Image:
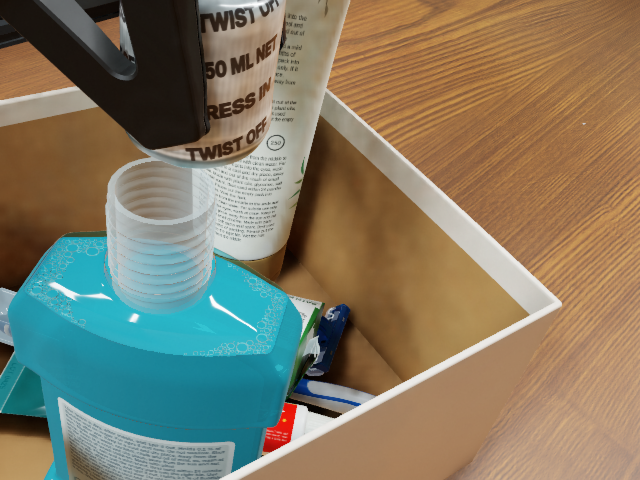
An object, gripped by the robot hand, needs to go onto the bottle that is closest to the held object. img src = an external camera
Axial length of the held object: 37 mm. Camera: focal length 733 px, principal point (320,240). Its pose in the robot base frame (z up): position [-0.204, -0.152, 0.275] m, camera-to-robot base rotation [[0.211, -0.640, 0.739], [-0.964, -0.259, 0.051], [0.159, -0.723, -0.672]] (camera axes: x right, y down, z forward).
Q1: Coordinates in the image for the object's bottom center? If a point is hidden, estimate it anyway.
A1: (194,127)

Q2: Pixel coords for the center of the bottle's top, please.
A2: (162,189)

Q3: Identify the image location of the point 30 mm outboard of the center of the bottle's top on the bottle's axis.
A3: (164,70)

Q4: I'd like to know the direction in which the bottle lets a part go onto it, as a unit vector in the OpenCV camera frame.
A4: [-0.16, 0.72, 0.67]

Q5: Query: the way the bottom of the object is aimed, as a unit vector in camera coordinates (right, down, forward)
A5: [-0.18, 0.71, 0.68]

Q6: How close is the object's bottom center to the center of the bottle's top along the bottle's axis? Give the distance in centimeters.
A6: 1.13 cm

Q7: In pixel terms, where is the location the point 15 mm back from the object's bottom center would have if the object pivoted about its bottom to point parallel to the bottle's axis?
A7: (197,67)

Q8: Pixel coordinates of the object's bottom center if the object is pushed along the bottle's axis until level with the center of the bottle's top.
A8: (192,167)

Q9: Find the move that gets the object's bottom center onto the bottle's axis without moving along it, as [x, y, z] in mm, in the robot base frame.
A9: [-10.0, 3.5, 0.0]

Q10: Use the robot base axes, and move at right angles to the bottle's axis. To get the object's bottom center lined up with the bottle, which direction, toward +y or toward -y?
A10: +y

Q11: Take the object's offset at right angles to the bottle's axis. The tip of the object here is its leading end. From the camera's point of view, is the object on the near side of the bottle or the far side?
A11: The far side.

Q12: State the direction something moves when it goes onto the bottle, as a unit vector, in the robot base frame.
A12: [0.00, 0.00, -1.00]

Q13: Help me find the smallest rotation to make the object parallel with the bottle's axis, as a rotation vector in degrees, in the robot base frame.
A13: [-1, 0, 0]

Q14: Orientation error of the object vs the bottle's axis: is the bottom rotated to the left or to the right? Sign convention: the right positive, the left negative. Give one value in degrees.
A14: -1

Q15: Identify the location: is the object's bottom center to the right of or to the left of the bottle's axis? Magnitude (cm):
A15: Right, 0.66 cm

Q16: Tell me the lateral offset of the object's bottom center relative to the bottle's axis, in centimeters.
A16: 1.06 cm

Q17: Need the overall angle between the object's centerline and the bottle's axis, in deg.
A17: 1 deg
